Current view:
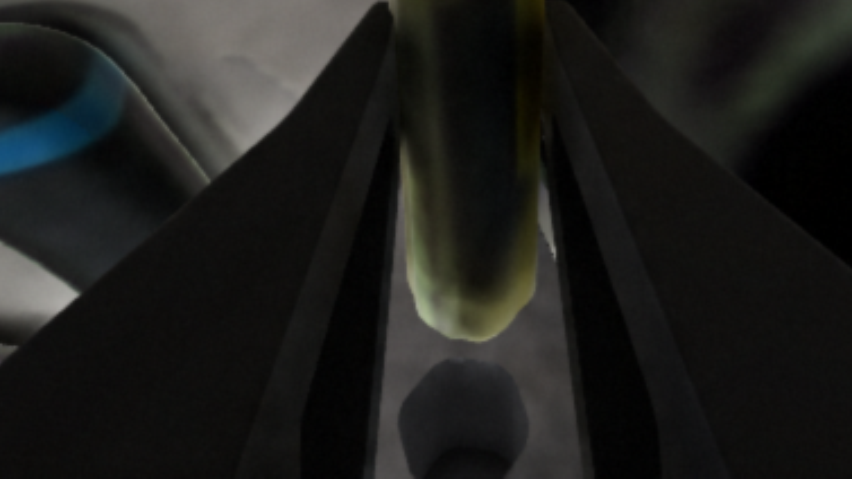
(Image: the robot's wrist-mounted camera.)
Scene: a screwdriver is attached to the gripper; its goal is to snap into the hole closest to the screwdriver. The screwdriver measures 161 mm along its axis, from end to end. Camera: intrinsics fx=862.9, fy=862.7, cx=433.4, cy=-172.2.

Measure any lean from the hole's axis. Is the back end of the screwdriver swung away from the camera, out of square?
Yes
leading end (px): [471, 304]
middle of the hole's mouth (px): [463, 422]
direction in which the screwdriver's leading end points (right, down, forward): [0.04, 0.90, 0.43]
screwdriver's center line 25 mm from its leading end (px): [469, 188]

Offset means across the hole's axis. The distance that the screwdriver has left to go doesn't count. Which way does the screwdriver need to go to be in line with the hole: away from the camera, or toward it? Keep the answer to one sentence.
It needs to go away from the camera.

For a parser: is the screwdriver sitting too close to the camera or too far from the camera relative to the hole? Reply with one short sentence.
It is too close to the camera.
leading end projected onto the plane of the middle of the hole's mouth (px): [476, 431]

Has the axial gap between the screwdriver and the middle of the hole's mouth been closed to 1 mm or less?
no

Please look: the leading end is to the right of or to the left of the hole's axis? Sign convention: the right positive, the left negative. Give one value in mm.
2.3

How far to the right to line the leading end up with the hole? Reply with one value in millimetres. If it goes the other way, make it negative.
-2.3

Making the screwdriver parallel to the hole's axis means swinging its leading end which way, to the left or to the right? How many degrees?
1 deg right
